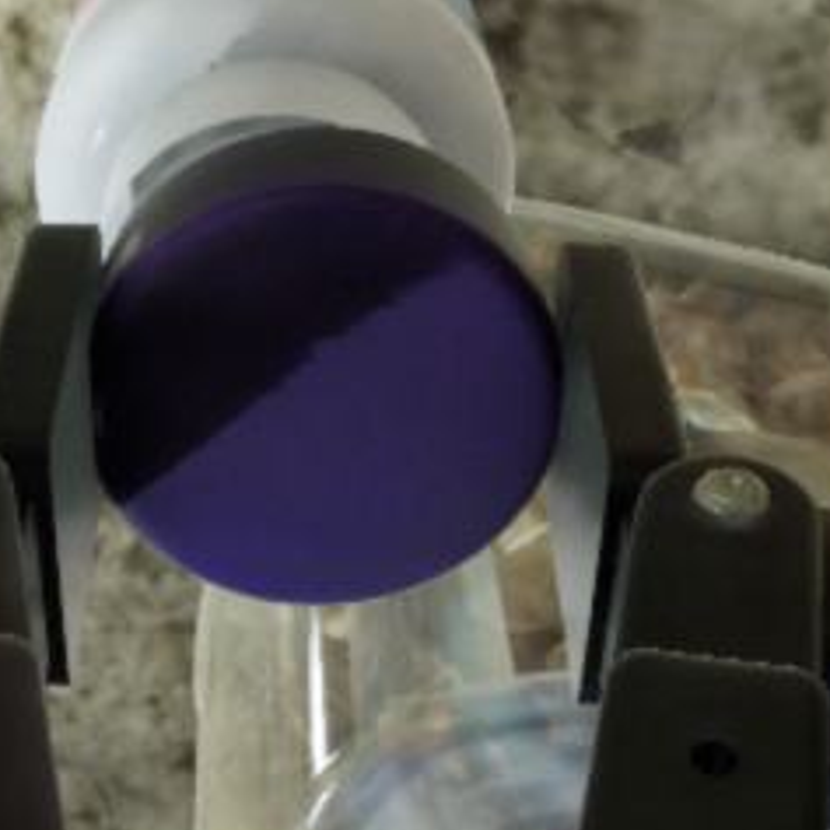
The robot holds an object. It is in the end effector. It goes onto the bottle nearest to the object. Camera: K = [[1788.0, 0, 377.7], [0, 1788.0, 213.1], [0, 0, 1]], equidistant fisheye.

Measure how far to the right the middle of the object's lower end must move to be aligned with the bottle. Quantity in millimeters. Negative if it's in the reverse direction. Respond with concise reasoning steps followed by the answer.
Leading end at (318, 333), bottle at (276, 285)
Gap along the axis ≈ 9.3 mm
Pushed straight on, it lands at (315, 285)
Its miss has a component of 39.3 px to the right
Scale that way ≈ 10.76 px/mm
Offset = 39.3 / 10.76 = 3.7 mm
So: -3.7
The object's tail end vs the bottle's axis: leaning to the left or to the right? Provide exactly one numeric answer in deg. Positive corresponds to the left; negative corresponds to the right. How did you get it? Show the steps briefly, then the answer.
Leading end at (318, 333)
10 mm back along its center line: (322, 390)
If it were straight, that would be at (321, 390)
The difference has a component of 1.6 px to the right
At about 11.99 px/mm, that's 1.6 / 11.99 = 0.1 mm
Its tail end leans asin(0.1 / 10) = 1° that way, so its leading end points to the left
So: -1
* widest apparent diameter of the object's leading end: 450 px
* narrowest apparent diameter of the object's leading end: 394 px
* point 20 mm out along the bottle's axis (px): (277, 394)
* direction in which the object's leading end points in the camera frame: [-0.07, -0.42, 0.91]
